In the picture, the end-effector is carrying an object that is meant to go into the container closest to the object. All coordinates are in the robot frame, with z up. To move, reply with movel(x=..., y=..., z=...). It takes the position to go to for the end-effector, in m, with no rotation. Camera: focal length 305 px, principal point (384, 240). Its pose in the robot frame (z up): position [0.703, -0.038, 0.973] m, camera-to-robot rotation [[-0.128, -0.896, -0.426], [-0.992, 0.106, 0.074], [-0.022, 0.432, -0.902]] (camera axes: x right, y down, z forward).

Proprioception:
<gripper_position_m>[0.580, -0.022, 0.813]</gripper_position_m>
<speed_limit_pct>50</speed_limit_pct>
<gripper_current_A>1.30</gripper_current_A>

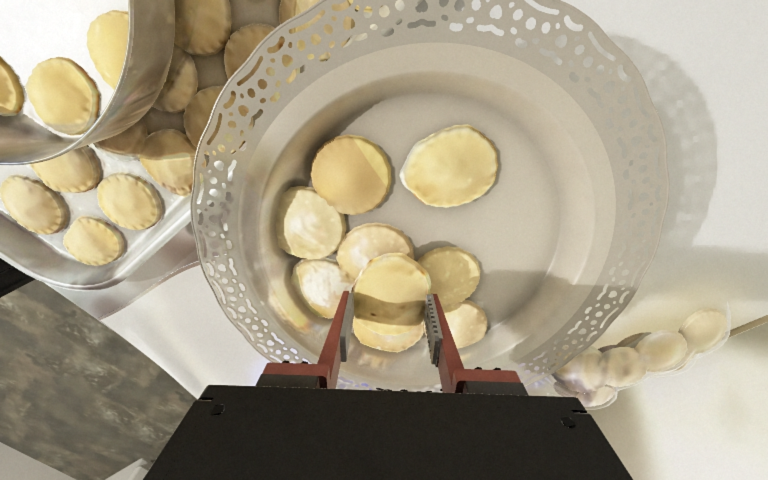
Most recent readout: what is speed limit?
50%
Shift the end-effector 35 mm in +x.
movel(x=0.615, y=-0.022, z=0.813)
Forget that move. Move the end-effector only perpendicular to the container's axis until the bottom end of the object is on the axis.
movel(x=0.604, y=-0.058, z=0.813)
